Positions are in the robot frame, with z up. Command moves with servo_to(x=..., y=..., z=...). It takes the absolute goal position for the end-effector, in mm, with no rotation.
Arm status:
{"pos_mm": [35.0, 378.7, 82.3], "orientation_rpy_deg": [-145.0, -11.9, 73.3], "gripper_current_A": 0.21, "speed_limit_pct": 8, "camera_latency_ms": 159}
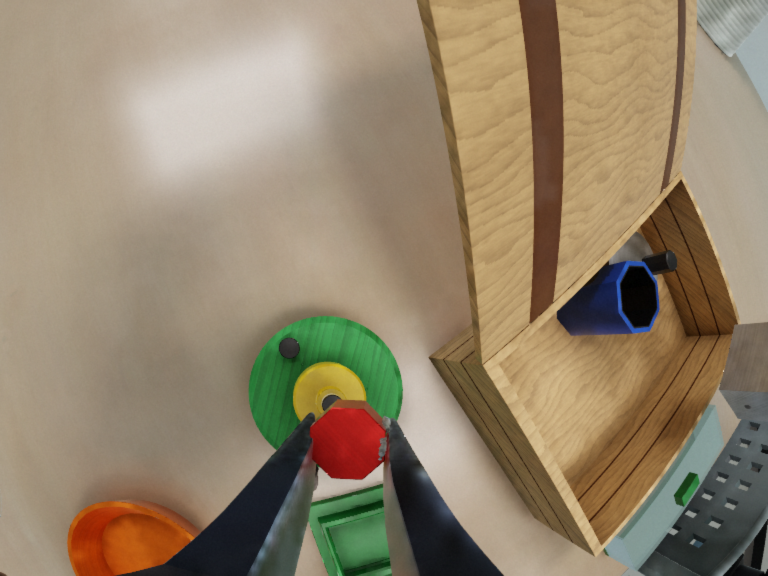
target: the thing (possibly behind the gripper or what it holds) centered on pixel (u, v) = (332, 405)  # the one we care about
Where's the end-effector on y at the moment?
378.7 mm
